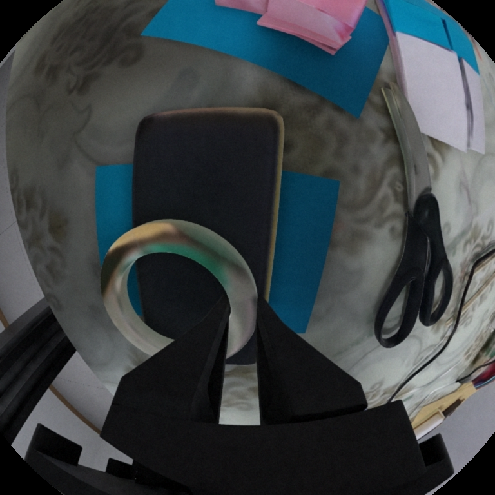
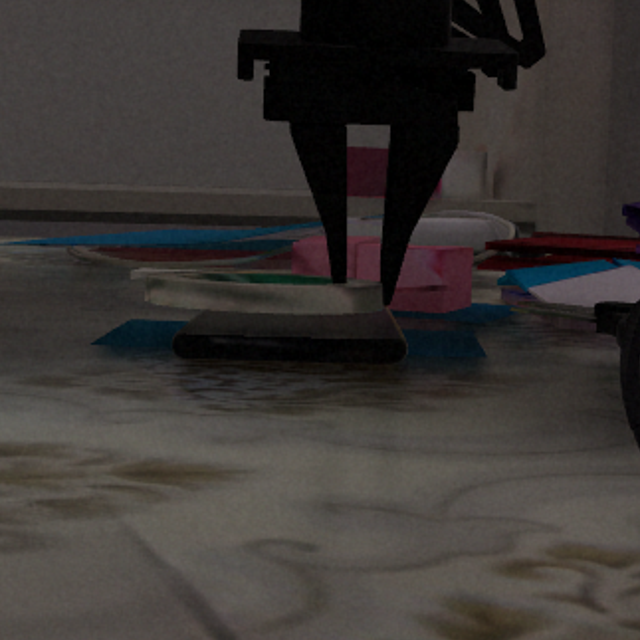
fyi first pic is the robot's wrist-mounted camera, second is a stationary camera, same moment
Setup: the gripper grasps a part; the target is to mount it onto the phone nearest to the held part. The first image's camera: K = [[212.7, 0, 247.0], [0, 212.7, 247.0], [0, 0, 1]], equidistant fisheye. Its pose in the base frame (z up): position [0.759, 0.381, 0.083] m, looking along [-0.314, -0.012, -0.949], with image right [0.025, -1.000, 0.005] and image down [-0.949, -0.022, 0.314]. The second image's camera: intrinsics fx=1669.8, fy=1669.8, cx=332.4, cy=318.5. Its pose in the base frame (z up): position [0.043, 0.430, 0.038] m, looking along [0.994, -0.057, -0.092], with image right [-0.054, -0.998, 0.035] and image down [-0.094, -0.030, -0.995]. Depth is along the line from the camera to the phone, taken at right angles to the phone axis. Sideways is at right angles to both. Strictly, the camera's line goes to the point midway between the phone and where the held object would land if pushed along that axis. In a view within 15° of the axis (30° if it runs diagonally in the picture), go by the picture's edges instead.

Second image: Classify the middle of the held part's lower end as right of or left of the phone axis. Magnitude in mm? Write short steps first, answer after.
Leading end at (264,303), phone at (294,315)
Gap along the axis ≈ 6.2 mm
Pushed straight on, it lands at (263,319)
Its miss has a component of 30.5 px left
Scale that way ≈ 2.52 px/mm
Offset = 30.5 / 2.52 = 12.1 mm
Final answer: left, 12.1 mm

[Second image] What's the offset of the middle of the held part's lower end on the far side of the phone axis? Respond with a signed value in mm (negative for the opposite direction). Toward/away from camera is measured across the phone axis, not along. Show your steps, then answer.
The second image: leading end at (264,303), phone at (294,315)
The first image: leading end at (176,299), phone at (196,262)
Let g be the gap along the axis, d the offset away from the second image's camera, and s the offset to the right in the second image
s ≈ -12.1 mm
In the second image it looks 4.2 mm out along the axis: 1.0 g + 0.09 d = 4.2
In the first image it looks 24.9 mm out along the axis: 0.44 g - 0.79 d - 0.44 s = 24.9
Solving: g = 6.1 mm, d = -21.4 mm
Final answer: -21.4

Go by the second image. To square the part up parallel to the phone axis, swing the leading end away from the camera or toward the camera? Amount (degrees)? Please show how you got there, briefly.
If it were straight, the part would be seen about 85° from end-on
It's seen about 86° from end-on
Its rear end leans 86 - 85 = 1° away from the camera, so its leading end points toward the camera
Final answer: away, 1°
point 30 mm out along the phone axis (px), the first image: (182,289)
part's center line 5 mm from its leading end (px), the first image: (173,304)
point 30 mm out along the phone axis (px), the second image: (297,241)
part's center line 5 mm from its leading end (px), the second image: (264,291)
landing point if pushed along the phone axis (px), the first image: (179,294)

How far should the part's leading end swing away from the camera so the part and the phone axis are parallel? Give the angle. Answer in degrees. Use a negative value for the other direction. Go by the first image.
-1
